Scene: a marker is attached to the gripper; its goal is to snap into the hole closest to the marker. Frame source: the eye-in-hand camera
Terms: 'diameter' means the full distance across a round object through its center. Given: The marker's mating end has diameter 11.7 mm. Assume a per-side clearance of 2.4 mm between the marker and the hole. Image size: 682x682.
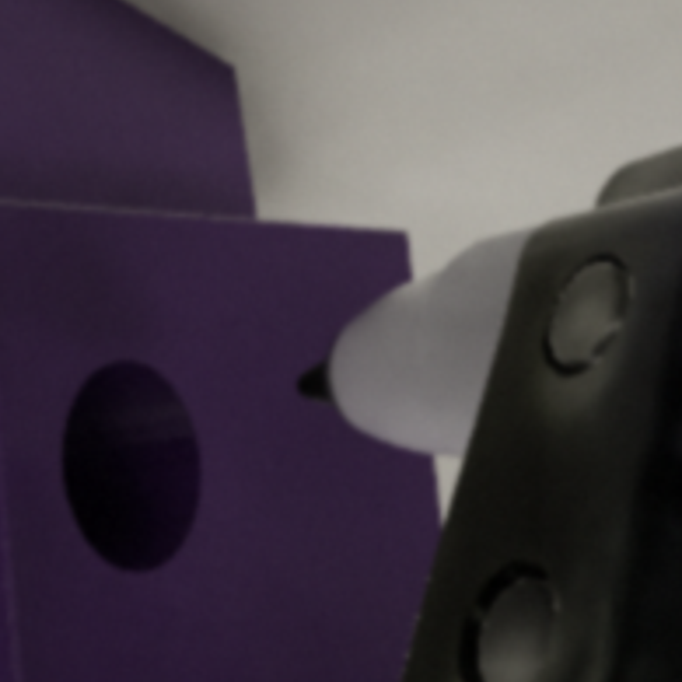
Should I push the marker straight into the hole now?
Not yet. Swing the marker's rear end 25° farther from the camera, pivoting on its leading end. Shift the marker 4.2 mm down in the image and 6.7 mm closer to the camera. Then push it straight in.
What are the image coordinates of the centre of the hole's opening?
(134, 465)
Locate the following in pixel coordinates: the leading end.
(314, 383)
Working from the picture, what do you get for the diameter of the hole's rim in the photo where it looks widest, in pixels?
212 px
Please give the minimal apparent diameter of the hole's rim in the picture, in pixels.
137 px
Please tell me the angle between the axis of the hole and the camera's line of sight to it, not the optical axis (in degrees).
50°
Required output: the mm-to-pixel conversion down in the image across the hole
12.9
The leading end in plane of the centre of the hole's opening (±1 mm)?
No
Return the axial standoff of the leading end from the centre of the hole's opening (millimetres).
13.2 mm
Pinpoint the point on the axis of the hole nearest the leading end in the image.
(271, 445)
